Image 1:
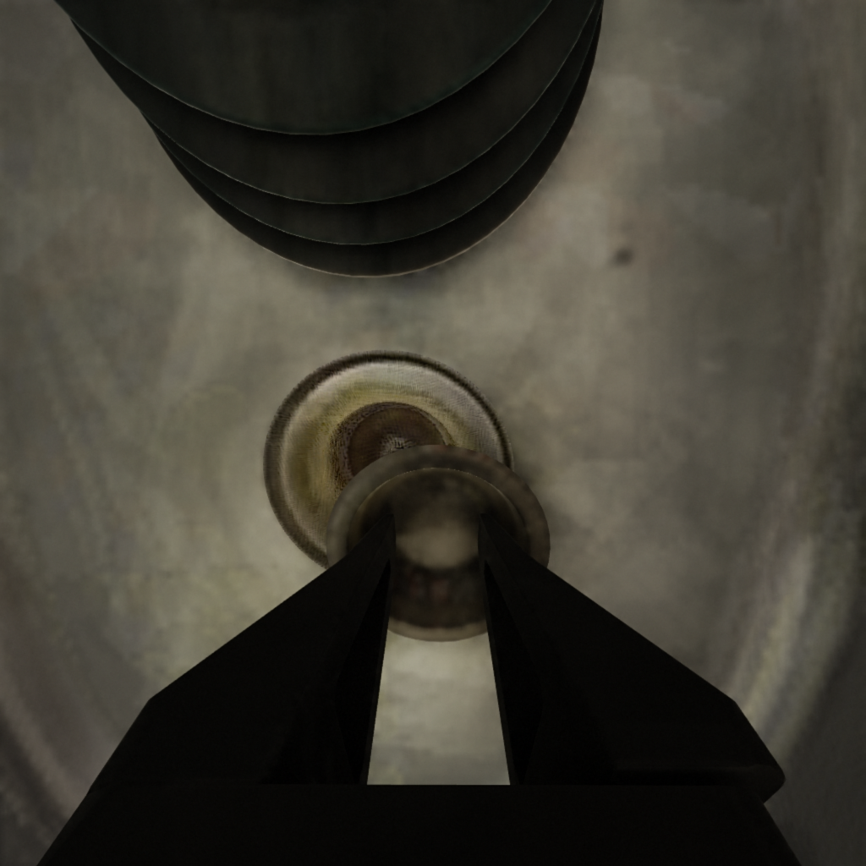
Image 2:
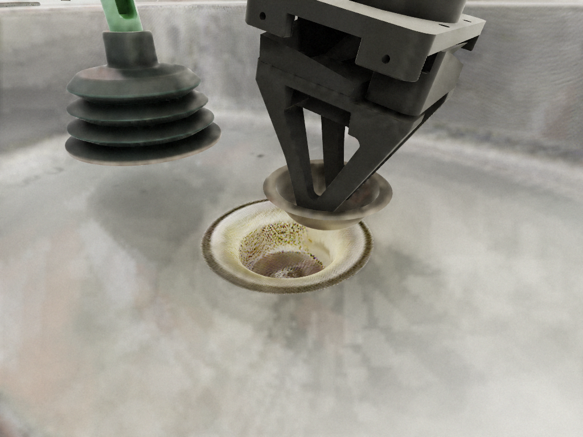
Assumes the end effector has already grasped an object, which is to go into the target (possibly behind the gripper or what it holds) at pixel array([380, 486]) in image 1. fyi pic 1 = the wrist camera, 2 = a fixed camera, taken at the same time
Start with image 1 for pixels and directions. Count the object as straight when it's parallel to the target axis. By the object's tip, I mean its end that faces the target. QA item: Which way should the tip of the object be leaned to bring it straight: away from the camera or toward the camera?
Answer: The tip should be leaned 2° away from the camera.

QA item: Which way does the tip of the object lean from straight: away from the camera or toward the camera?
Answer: The tip leans 2° toward the camera.

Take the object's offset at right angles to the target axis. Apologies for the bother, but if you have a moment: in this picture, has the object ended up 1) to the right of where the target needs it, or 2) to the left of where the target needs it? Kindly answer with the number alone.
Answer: 1

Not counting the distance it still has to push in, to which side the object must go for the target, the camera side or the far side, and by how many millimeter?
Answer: To the camera side, 8.2 mm.

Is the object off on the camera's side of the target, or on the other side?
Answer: the other side

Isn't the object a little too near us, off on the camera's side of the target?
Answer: No
